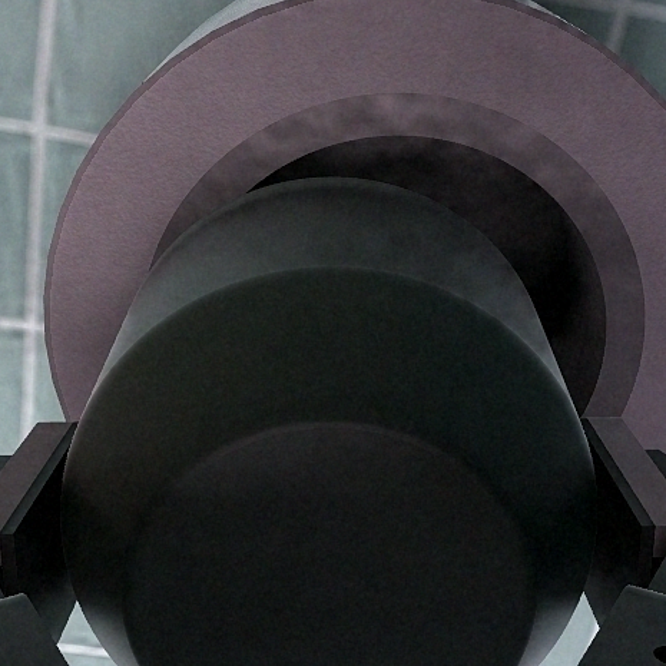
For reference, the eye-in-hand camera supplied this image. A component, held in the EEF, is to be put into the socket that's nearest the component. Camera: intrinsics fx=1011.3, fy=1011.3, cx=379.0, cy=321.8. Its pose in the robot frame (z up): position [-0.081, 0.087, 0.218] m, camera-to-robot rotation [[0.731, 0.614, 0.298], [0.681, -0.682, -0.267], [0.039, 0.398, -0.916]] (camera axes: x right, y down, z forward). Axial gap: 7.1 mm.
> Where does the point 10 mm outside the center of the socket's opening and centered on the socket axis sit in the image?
[398, 370]
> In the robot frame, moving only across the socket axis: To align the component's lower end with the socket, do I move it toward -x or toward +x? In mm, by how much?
4.4 mm +x
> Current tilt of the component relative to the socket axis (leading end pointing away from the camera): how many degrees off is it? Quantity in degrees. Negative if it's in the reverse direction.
6.3
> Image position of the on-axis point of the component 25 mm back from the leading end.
[333, 451]
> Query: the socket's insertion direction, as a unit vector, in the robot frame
[0.00, 0.00, -1.00]
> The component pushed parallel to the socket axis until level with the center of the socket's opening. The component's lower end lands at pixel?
[334, 374]
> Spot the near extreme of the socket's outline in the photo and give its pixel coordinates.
[385, 135]
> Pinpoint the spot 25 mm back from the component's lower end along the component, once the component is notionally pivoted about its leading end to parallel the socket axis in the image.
[333, 467]
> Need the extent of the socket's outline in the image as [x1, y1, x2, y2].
[182, 136, 606, 523]
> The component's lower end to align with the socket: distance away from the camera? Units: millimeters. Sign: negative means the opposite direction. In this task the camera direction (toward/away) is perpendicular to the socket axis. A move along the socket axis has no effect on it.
-4.9
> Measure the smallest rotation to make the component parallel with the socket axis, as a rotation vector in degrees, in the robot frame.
[5, 4, 0]
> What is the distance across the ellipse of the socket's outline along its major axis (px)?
426
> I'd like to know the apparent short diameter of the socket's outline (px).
385
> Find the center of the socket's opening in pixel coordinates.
[395, 345]
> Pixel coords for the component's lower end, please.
[334, 391]
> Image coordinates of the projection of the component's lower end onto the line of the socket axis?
[397, 362]
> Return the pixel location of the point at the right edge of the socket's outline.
[606, 333]
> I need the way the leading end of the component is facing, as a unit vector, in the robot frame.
[0.08, -0.08, -0.99]
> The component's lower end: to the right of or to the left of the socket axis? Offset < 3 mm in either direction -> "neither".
Left
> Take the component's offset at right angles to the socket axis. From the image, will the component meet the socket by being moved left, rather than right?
No
